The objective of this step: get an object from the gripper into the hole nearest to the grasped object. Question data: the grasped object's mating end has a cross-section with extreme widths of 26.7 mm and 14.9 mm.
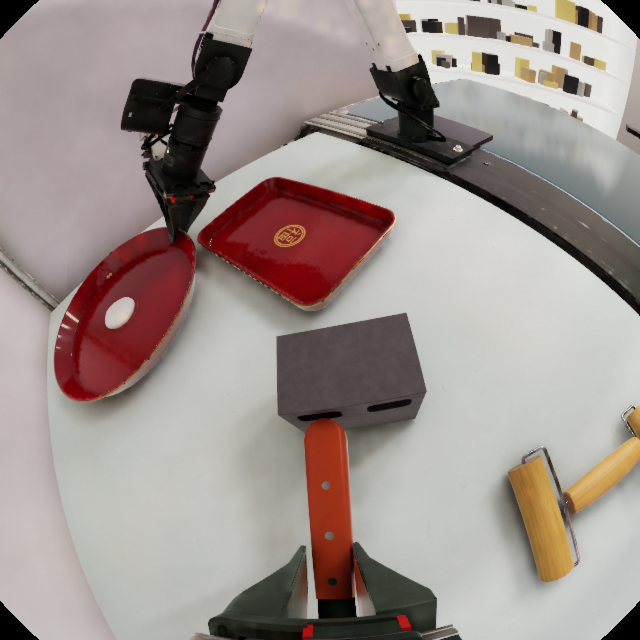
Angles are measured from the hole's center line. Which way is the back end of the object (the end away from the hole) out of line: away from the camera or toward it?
Toward it

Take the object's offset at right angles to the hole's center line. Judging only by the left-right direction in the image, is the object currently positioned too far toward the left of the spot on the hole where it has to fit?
No
